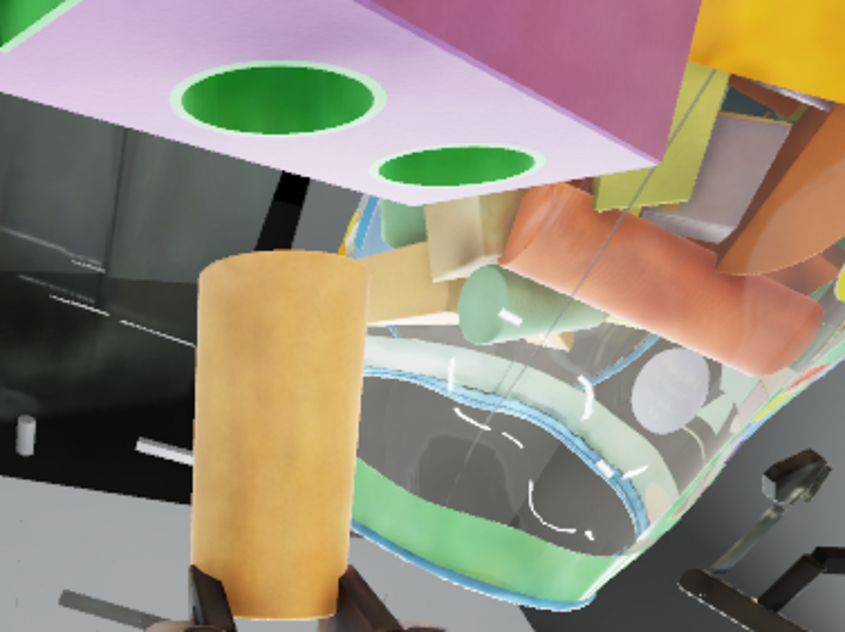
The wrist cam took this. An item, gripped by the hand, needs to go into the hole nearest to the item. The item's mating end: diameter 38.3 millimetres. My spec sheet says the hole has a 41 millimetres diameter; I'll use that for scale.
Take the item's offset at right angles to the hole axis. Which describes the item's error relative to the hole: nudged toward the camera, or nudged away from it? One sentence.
It's nudged toward the camera.
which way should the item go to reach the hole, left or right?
left
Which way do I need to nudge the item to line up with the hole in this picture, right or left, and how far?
Left, 4.3 mm
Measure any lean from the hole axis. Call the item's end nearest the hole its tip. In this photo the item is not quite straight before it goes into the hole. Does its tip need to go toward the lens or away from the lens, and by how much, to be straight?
Toward the lens, 8°
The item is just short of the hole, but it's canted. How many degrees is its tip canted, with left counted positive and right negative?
+2°
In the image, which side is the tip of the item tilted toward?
Left
